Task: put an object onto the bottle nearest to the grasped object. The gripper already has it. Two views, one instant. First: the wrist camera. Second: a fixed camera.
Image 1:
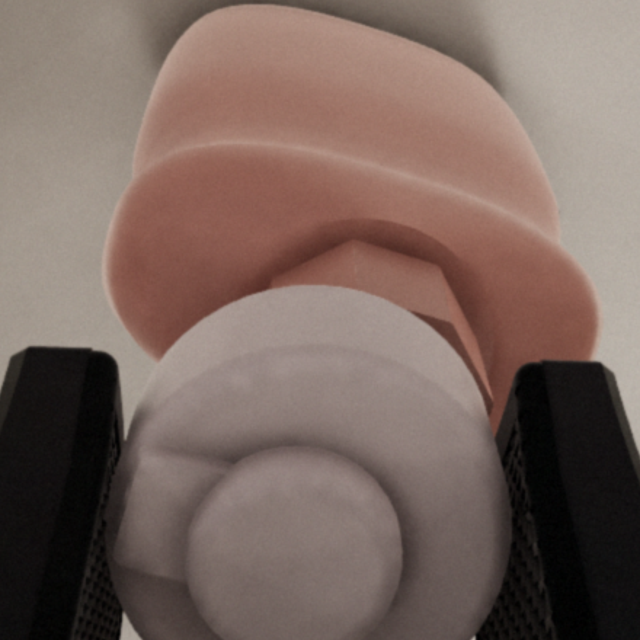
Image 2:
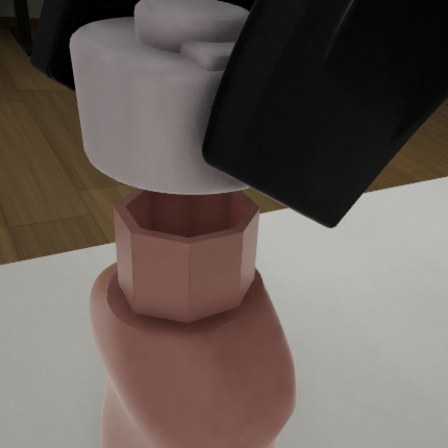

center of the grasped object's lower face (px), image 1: [312, 449]
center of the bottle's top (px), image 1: [367, 413]
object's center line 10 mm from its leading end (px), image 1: [311, 512]
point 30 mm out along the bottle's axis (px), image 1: [384, 630]
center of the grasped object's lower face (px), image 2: [196, 151]
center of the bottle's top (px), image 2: [189, 206]
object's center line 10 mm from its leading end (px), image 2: [195, 76]
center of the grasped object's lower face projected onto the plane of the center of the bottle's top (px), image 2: [195, 223]
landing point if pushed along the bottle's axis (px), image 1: [312, 385]
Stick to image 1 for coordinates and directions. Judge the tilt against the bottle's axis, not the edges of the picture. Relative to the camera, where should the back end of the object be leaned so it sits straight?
Away from the camera
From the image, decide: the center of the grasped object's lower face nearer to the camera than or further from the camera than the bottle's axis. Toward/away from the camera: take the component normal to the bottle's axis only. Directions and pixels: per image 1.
nearer
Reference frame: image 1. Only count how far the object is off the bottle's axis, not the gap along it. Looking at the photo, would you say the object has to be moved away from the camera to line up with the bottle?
Yes
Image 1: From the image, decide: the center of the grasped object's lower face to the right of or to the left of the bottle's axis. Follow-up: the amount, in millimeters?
4.3 mm left
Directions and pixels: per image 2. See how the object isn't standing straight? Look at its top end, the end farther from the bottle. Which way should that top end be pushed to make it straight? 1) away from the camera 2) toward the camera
1
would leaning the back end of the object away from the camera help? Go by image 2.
yes
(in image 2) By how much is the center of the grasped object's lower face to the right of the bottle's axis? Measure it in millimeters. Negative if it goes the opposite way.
0.9
